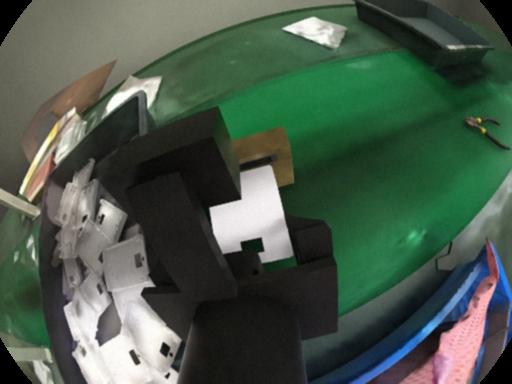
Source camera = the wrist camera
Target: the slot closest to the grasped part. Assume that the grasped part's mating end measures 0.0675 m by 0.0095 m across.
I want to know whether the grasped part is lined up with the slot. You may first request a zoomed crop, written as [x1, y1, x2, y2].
[170, 140, 300, 270]
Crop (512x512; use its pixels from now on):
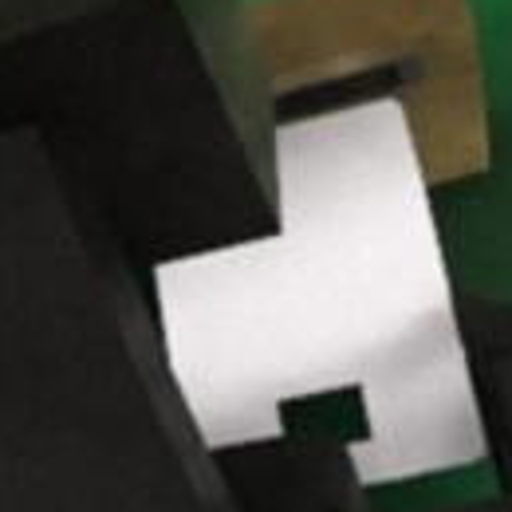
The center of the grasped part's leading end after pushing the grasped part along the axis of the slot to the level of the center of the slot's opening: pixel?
[265, 110]
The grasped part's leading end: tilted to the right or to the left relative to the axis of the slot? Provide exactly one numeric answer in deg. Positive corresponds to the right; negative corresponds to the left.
-1.0
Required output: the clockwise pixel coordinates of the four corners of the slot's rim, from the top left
[136, 138], [395, 62], [401, 85], [153, 156]
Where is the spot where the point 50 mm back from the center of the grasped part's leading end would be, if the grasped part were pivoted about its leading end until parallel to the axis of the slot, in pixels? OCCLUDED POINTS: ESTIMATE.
[304, 327]
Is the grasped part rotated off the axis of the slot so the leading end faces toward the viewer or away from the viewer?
toward
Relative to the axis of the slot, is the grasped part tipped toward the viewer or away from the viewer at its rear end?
away
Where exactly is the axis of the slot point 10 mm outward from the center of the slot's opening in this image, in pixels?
[274, 144]
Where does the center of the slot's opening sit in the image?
[268, 110]
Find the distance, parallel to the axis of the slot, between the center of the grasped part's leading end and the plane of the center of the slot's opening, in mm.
7.9 mm
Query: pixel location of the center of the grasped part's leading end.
[270, 136]
